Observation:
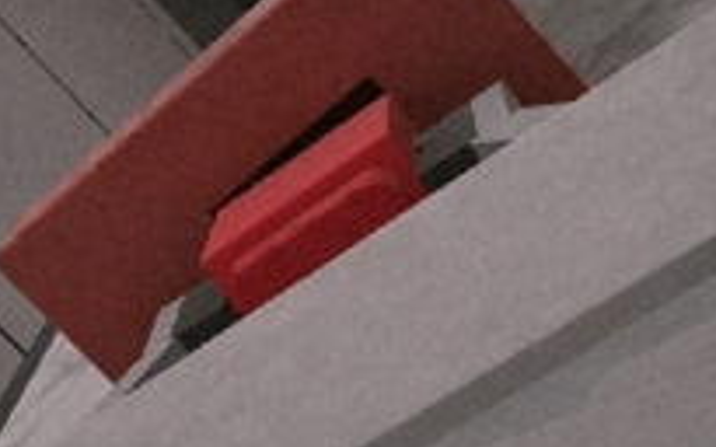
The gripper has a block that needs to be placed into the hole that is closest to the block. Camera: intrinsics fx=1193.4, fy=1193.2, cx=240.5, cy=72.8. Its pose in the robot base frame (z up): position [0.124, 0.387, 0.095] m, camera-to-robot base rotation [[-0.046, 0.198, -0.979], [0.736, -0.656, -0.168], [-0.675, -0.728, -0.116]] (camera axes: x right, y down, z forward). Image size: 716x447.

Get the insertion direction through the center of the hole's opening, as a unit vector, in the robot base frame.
[-1.00, 0.09, 0.00]
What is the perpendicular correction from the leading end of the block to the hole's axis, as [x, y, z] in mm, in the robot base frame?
[0.0, 0.3, 1.8]
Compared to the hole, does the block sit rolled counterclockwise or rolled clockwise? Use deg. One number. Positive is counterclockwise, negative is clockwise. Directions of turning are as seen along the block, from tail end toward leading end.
-5
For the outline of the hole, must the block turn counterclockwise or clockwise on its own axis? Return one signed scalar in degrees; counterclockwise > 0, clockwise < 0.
5
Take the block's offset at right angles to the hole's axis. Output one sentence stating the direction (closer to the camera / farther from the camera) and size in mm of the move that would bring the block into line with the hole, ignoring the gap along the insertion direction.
Move it 2 mm closer to the camera.
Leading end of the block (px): (365, 234)
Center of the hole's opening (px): (359, 222)
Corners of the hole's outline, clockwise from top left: (207, 212), (369, 74), (515, 234), (350, 361)
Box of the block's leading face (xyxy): [217, 91, 517, 368]
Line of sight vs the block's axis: 23°
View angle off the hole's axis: 22°
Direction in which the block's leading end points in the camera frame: [0.12, -0.26, 0.96]
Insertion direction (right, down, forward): [0.11, -0.25, 0.96]
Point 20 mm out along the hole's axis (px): (357, 279)
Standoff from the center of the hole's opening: 1 mm
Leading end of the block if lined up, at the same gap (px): (359, 224)
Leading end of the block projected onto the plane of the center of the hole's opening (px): (366, 232)
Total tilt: 1°
